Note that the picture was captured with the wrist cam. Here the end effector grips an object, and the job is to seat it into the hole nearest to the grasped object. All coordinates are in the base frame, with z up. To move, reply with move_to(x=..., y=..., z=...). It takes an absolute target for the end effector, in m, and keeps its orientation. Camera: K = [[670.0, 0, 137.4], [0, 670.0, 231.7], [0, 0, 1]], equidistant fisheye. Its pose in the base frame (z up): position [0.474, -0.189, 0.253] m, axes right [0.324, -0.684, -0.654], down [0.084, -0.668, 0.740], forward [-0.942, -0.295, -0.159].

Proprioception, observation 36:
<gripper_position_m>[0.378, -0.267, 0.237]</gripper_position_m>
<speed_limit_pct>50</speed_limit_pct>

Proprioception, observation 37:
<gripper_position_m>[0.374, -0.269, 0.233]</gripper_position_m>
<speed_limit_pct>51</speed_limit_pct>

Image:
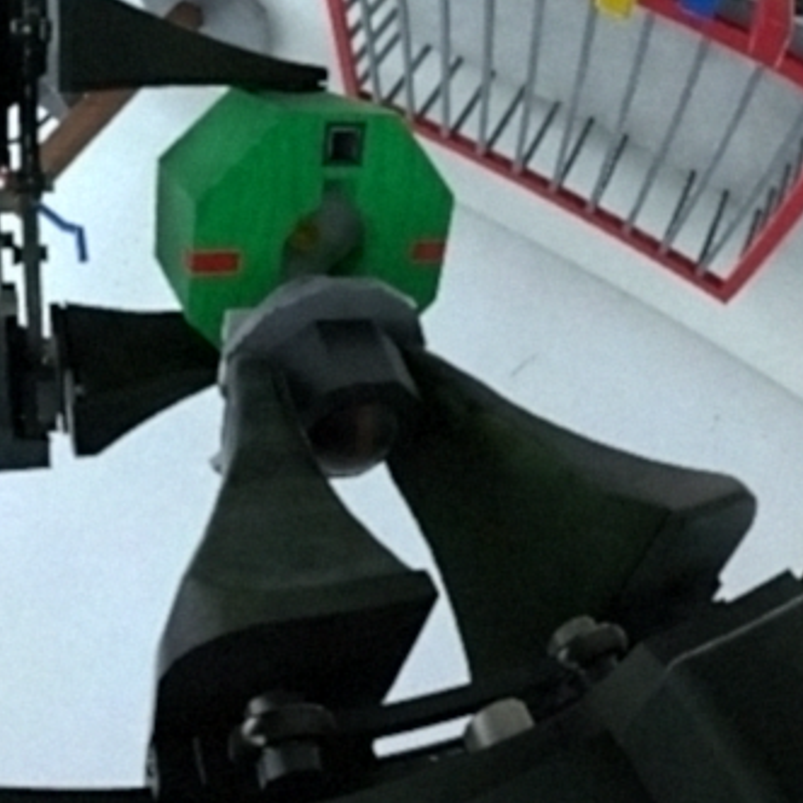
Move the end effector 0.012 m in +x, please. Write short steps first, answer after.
Now at [0.374, -0.269, 0.233]
Move by [0.012, 0.000, 0.000]
x: 0.374 + 0.012 = 0.386
y: -0.269 + 0.000 = -0.269
z: 0.233 + 0.000 = 0.233
Final answer: move_to(x=0.386, y=-0.269, z=0.233)
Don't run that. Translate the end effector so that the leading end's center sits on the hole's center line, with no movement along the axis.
move_to(x=0.377, y=-0.273, z=0.220)
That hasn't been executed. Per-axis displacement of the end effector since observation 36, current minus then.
[-0.004, -0.002, -0.004]
